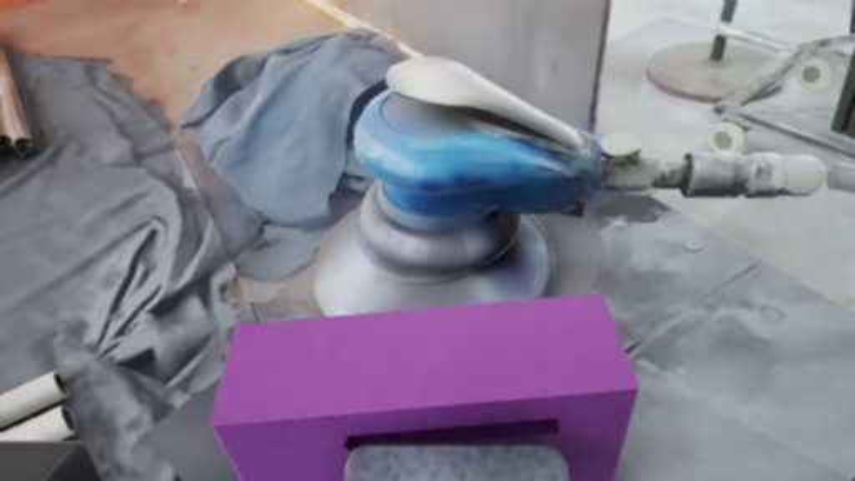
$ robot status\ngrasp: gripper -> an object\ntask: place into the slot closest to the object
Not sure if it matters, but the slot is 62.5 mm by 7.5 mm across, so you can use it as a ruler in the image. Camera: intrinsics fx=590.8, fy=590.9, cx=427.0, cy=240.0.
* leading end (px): (454, 442)
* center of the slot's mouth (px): (453, 434)
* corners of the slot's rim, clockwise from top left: (341, 436), (564, 417), (562, 432), (345, 451)
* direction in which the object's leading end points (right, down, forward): [0.01, -0.77, 0.63]
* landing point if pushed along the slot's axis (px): (454, 434)
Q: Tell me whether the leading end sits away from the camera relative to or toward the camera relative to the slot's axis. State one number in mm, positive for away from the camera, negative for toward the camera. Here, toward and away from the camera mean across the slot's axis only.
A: 0
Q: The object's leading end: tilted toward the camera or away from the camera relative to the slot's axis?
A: toward
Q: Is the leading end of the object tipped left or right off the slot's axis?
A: right
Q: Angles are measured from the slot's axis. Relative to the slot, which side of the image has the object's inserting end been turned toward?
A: Right
